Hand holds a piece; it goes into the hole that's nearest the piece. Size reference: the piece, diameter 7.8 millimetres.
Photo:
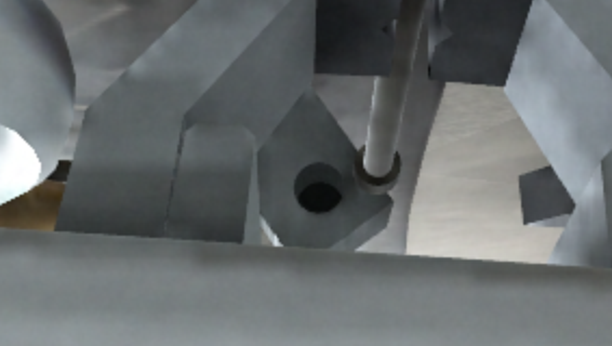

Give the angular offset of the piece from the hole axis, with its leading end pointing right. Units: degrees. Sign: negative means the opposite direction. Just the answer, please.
-1
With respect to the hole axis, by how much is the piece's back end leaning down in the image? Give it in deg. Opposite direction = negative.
-8
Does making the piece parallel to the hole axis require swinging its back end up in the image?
No
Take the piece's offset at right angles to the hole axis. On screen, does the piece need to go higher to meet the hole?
No
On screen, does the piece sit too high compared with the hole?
Yes
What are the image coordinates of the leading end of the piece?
[376, 172]
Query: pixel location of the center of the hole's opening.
[318, 187]
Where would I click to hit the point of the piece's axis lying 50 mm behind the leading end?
[401, 30]
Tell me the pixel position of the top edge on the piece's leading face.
[375, 150]
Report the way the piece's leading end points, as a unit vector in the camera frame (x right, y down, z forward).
[-0.05, 0.54, 0.84]
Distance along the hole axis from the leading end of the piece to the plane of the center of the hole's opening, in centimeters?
Can't tell exactly from nearly end-on: probably 0 to 1.4 cm. A look from the side would help.
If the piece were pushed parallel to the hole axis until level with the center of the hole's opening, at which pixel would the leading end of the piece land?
[375, 176]
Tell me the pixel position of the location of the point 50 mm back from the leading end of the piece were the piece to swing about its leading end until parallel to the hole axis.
[392, 82]
